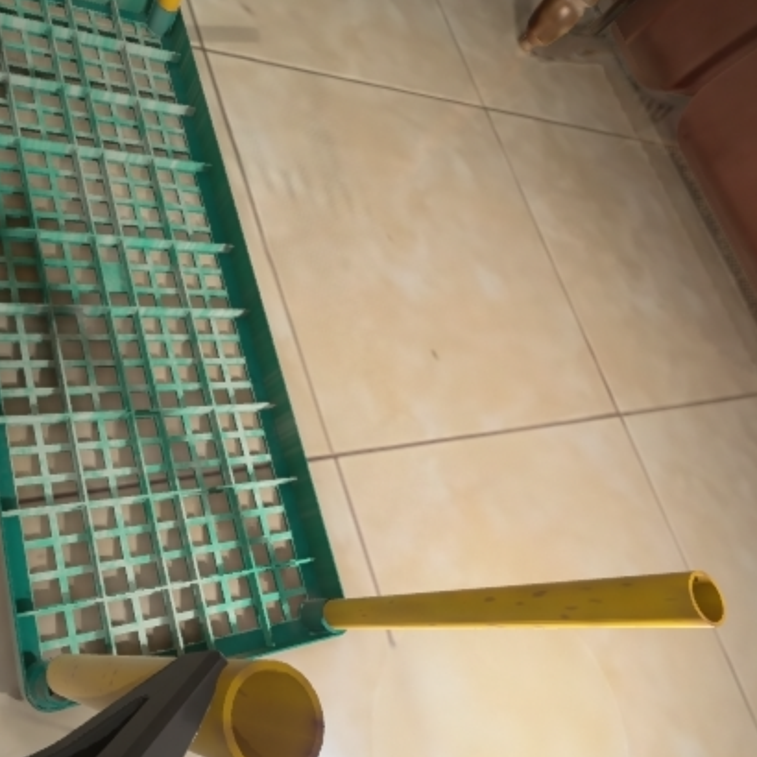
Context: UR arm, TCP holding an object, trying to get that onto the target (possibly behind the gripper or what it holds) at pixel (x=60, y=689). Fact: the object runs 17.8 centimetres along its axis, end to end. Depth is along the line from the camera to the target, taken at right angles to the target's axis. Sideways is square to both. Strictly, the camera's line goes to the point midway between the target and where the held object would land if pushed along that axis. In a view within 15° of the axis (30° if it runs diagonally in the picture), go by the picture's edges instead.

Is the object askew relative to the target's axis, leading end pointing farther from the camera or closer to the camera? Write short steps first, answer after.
Leading end at [65, 674]
50 mm back along its center line: [90, 679]
If it were straight, that would be at [97, 684]
The difference has a component of 7.5 px closer to the camera
At about 2.36 px/mm, that's 7.5 / 2.36 = 3.2 mm
Its back end leans asin(3.2 / 50) = 4° that way, so its leading end points farther from the camera
=> farther
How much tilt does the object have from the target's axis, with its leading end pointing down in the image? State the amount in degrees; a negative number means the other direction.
1
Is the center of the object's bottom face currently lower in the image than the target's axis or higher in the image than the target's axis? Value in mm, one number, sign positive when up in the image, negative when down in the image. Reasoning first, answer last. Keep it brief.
Leading end at [65, 674], target at [60, 689]
Gap along the axis ≈ 3.1 mm
Pushed straight on, it lands at [64, 673]
Its miss has a component of 16.0 px up in the image
Scale that way ≈ 2.14 px/mm
Offset = 16.0 / 2.14 = 7.5 mm
=> 7.5
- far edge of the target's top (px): [74, 694]
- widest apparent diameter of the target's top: 34 px
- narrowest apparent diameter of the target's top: 30 px
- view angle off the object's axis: 12 degrees
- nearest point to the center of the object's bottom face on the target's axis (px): [61, 690]
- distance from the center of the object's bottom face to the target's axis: 7.5 mm
